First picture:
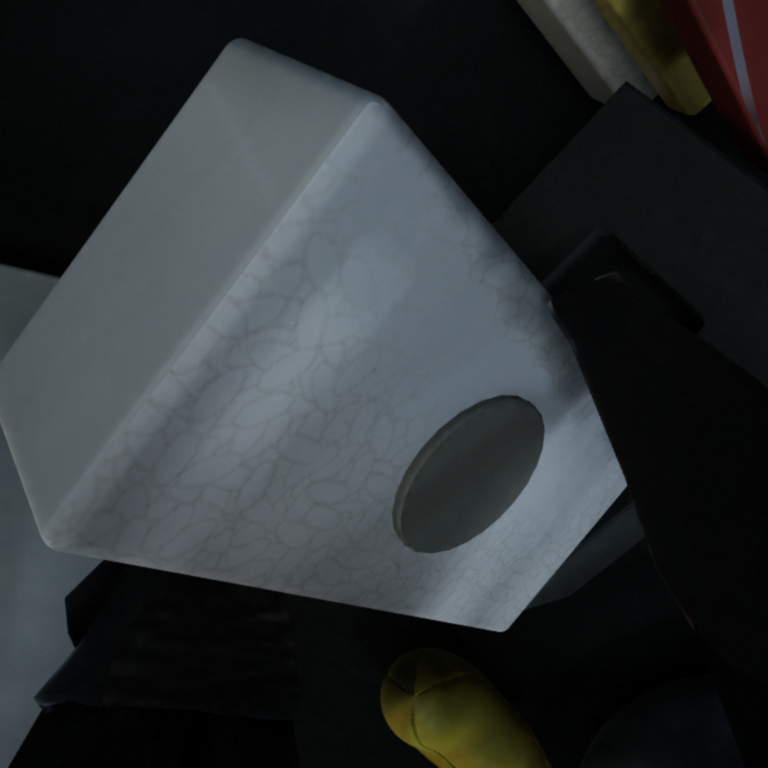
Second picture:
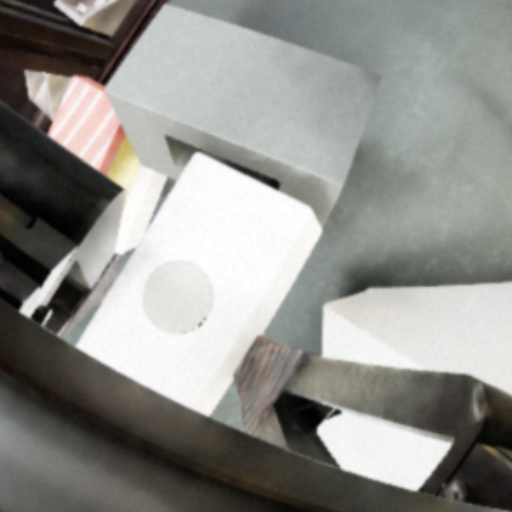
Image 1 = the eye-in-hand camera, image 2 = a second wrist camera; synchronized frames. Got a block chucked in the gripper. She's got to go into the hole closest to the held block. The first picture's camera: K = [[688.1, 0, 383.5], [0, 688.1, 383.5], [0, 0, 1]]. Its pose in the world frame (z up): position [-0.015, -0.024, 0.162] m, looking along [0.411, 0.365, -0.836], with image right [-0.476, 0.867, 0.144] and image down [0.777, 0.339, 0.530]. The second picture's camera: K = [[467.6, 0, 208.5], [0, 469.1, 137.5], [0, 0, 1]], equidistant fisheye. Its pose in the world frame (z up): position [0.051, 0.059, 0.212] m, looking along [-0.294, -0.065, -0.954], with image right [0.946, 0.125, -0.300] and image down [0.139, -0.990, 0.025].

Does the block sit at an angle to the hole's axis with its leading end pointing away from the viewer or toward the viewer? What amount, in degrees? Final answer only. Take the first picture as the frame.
5° toward
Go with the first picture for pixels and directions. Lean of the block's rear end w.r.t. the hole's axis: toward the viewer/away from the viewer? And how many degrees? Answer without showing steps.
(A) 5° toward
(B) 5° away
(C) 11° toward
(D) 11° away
B
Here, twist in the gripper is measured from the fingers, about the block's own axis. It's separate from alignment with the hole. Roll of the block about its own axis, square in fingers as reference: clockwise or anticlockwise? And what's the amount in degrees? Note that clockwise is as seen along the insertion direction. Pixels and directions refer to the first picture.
34° anticlockwise
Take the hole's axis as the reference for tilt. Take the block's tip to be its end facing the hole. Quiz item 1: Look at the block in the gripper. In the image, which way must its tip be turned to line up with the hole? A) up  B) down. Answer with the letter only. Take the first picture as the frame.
A
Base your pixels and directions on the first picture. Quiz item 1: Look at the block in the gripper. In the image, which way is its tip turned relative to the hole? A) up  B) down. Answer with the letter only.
B
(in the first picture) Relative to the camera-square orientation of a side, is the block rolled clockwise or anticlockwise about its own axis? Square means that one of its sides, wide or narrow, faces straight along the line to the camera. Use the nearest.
clockwise
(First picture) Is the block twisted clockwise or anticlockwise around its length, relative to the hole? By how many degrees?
13° anticlockwise
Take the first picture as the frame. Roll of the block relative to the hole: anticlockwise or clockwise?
anticlockwise
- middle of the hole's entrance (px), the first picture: x=559, y=356
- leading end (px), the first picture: x=532, y=490
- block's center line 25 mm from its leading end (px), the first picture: x=451, y=442
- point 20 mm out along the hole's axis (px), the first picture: x=509, y=330
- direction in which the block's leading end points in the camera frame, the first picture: [0.56, 0.35, 0.75]
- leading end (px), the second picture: x=261, y=190
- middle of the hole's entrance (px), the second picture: x=222, y=173
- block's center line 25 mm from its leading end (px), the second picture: x=214, y=269
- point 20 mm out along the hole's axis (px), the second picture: x=193, y=228
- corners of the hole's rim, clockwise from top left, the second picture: x=163, y=133, x=280, y=181, x=276, y=208, x=174, y=166
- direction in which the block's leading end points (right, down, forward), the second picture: [0.52, -0.83, 0.20]
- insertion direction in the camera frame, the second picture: [0.44, -0.81, 0.39]
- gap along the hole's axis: 5.7 mm
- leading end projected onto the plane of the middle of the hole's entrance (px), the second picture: x=269, y=172
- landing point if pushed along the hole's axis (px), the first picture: x=546, y=491
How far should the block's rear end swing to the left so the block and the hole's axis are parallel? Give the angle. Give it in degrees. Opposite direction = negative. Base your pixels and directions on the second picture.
-4
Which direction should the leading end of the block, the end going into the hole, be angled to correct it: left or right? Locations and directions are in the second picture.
left
